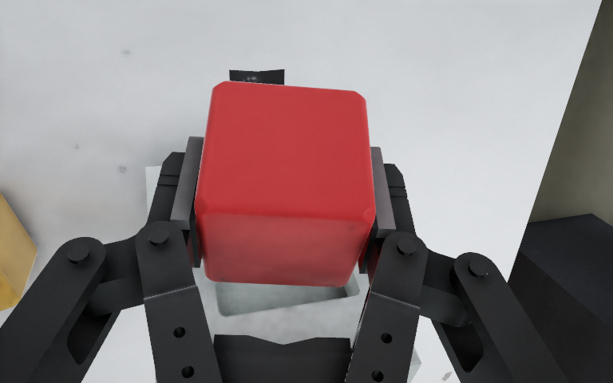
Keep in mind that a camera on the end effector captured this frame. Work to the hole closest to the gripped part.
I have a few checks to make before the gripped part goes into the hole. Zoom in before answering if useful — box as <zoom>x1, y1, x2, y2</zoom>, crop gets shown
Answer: <zoom>110, 33, 460, 383</zoom>
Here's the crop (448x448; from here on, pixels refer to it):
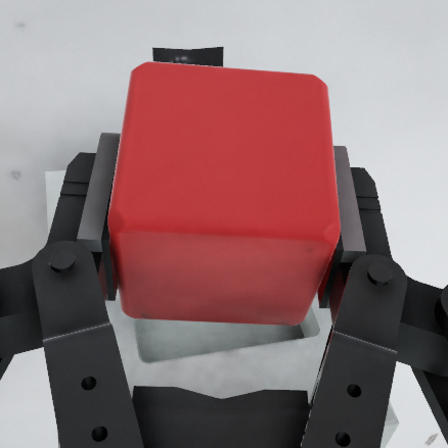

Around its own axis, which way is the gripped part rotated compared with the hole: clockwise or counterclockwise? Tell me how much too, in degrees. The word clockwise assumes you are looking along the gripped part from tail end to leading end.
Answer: Clockwise, 13°

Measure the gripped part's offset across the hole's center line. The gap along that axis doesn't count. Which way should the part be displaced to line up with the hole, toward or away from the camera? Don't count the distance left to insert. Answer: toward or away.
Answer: away

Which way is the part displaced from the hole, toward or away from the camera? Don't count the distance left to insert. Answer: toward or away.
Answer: toward

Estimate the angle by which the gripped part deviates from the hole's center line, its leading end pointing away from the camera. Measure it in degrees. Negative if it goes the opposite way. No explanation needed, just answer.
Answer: +11

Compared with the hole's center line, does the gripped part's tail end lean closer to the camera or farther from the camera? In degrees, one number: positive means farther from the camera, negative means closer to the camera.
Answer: -11

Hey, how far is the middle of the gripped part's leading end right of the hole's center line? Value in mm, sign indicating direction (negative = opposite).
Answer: 0

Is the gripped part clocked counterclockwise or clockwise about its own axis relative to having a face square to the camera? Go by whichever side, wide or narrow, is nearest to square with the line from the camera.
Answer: Counterclockwise
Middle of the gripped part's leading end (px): (216, 246)
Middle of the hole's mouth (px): (215, 276)
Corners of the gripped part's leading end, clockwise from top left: (140, 174), (297, 184), (303, 328), (121, 320)
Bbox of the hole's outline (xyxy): [118, 208, 322, 364]
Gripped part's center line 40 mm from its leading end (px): (226, 159)
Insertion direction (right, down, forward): [-0.11, 0.71, 0.70]
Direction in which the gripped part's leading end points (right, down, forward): [-0.10, 0.56, 0.82]
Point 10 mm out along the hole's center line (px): (217, 255)
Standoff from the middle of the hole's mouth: 19 mm
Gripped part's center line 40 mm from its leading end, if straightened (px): (229, 136)
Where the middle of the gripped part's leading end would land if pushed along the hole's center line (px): (212, 287)
